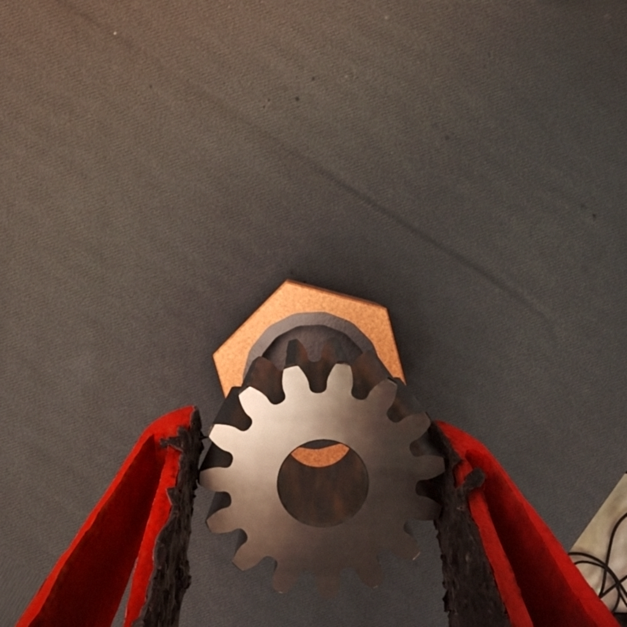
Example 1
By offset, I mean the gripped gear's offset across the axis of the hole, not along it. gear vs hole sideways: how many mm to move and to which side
1.3 mm, right

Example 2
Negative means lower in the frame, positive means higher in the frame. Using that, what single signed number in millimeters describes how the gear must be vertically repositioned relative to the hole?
-9.6 mm

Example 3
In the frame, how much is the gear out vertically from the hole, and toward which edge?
9.6 mm, toward the top edge

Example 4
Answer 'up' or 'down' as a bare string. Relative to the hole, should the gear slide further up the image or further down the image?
down
